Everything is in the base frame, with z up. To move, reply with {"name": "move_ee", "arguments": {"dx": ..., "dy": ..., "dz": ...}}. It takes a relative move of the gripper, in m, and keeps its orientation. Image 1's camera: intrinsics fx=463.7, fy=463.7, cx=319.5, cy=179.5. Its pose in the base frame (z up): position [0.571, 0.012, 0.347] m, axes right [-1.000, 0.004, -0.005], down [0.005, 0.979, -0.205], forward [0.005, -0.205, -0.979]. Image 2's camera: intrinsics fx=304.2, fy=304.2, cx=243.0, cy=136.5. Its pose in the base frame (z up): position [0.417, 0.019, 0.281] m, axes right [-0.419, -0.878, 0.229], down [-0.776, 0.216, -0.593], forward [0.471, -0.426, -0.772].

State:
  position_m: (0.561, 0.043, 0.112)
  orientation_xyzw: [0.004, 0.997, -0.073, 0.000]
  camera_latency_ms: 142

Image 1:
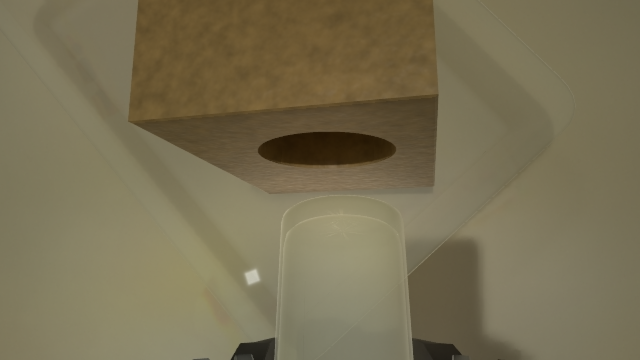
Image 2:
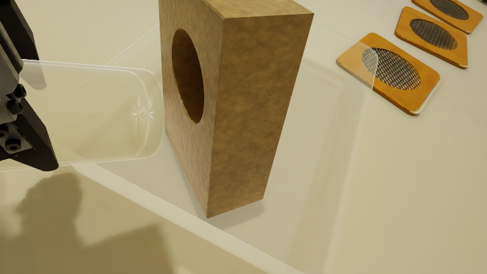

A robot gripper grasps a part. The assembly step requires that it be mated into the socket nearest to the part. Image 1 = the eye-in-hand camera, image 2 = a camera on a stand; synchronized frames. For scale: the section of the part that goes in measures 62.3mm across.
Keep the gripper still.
{"name": "move_ee", "arguments": {"dx": 0.000, "dy": 0.000, "dz": 0.000}}
